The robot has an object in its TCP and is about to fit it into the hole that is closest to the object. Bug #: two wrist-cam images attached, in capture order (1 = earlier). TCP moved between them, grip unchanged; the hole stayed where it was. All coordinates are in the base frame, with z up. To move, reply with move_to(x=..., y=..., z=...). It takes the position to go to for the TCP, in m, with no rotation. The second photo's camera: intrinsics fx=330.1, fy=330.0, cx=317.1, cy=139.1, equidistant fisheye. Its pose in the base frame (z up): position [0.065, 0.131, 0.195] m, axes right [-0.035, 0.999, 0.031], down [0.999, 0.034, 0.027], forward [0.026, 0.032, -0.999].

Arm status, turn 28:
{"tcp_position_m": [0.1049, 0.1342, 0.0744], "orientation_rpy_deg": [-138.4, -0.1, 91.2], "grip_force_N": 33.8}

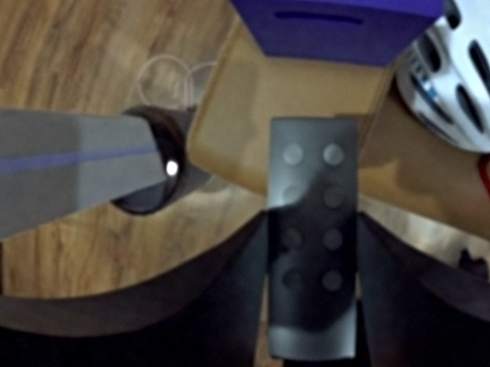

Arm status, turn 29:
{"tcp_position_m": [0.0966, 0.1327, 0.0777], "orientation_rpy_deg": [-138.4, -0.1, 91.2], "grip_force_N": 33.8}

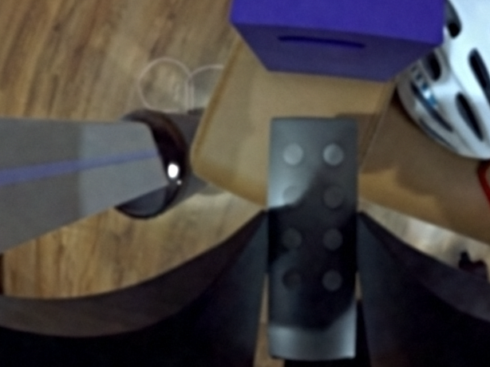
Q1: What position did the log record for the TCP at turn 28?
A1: [0.1049, 0.1342, 0.0744]

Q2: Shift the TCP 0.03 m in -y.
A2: move_to(x=0.0966, y=0.1027, z=0.0777)

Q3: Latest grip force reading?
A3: 33.8 N
